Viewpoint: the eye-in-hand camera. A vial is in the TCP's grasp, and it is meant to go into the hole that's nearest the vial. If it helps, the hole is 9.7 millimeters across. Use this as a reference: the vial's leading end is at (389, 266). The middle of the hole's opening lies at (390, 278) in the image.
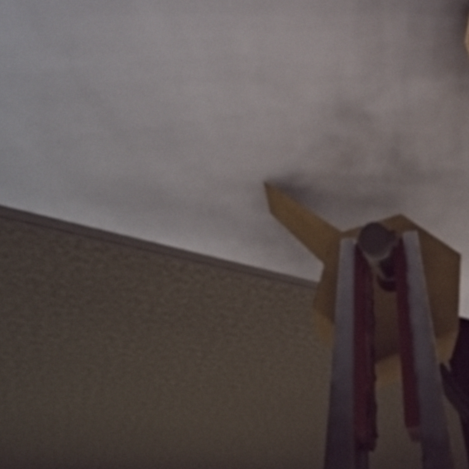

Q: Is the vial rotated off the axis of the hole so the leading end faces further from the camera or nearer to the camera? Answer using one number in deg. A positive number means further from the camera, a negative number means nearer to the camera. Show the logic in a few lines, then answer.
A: Leading end at (389, 266)
30 mm back along its center line: (380, 250)
If it were straight, that would be at (392, 210)
The difference has a component of 35.3 px nearer to the camera
At about 3.07 px/mm, that's 35.3 / 3.07 = 11.5 mm
Its back end leans asin(11.5 / 30) = 23° that way, so its leading end points further from the camera
=> 23
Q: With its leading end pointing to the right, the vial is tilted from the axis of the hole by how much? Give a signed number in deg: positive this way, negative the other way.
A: 5
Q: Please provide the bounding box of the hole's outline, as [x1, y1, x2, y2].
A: [376, 265, 404, 291]
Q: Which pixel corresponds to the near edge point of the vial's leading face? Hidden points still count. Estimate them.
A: (389, 281)
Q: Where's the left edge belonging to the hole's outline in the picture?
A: (376, 277)
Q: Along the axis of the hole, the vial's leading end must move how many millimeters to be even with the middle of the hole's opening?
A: 7.9 mm
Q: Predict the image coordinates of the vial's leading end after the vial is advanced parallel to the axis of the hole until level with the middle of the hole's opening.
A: (388, 279)
